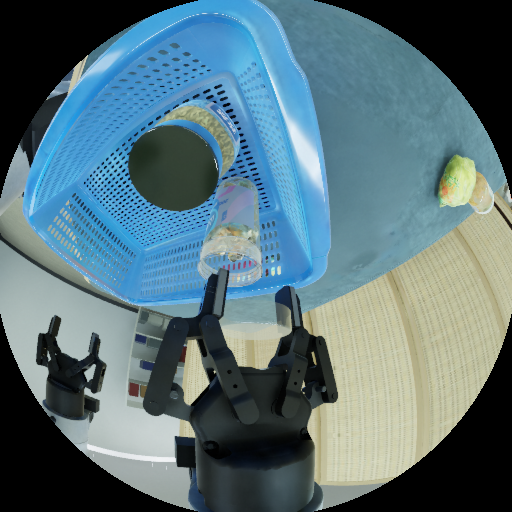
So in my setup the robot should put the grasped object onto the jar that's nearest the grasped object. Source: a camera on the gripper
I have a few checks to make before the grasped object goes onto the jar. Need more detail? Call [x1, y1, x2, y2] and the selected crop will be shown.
[150, 170, 350, 370]
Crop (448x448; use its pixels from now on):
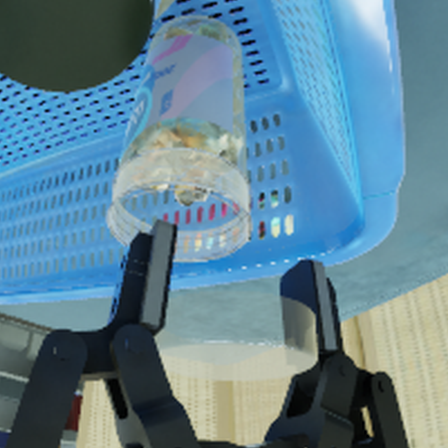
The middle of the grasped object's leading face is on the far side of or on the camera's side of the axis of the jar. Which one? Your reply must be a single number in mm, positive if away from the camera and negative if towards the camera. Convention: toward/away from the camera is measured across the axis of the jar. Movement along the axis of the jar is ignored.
2.8
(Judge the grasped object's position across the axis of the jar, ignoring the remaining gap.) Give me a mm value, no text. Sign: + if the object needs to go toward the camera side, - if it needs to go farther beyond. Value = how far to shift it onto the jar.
2.8
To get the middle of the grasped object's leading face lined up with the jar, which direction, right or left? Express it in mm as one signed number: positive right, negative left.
-20.1
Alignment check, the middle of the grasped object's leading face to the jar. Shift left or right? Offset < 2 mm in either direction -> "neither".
Left
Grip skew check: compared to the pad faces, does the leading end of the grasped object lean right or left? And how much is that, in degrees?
Right, 1°
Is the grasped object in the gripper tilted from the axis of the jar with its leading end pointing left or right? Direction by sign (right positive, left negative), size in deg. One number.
2
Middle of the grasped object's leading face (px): [233, 323]
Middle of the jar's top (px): [179, 228]
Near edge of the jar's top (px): [175, 182]
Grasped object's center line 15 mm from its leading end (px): [232, 365]
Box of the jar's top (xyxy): [106, 183, 251, 262]
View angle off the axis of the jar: 58°
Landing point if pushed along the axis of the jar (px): [232, 234]
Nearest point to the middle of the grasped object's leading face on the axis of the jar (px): [173, 318]
